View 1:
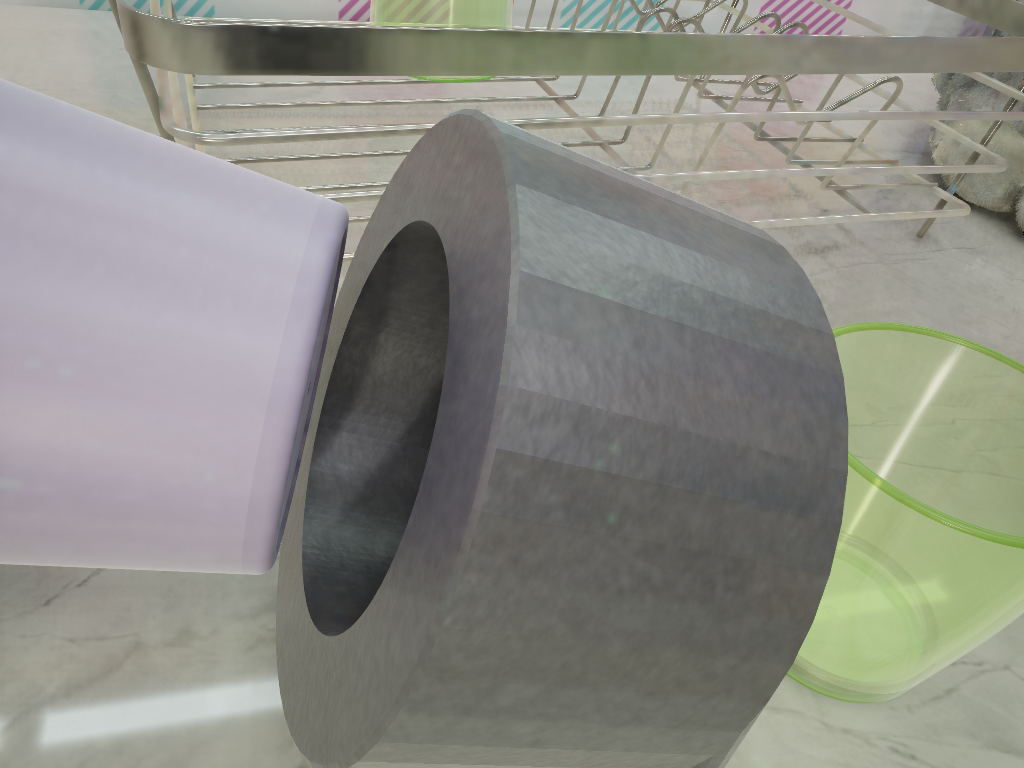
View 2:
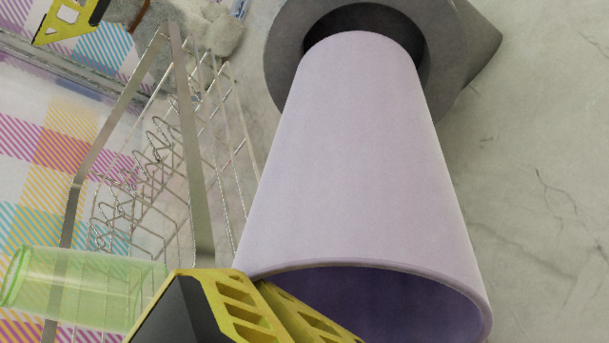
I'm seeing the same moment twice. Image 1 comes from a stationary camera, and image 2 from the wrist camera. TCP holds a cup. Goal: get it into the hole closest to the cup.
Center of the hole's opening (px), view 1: [363, 420]
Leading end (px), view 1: [312, 388]
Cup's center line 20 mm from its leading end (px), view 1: [186, 363]
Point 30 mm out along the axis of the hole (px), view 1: [172, 379]
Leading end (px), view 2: [355, 82]
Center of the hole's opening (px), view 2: [362, 69]
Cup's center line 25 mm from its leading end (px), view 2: [354, 115]
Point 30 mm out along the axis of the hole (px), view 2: [361, 96]
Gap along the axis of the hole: 9 mm
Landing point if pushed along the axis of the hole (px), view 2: [355, 74]
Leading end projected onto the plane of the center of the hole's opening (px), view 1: [363, 400]

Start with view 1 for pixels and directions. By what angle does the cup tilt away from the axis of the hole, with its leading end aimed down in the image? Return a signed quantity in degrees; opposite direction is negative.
-1.4

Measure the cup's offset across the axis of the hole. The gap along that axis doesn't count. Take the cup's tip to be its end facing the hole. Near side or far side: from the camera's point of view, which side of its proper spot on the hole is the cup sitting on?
Far side

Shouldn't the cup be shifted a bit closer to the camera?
Yes

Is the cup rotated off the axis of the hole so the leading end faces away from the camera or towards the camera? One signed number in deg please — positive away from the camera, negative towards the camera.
-12.6

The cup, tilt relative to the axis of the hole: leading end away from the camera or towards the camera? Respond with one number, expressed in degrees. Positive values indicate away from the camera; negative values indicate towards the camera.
-12.6

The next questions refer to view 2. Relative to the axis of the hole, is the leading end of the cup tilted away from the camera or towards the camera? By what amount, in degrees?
12.6° towards

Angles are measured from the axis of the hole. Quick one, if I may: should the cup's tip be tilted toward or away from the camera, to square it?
Away
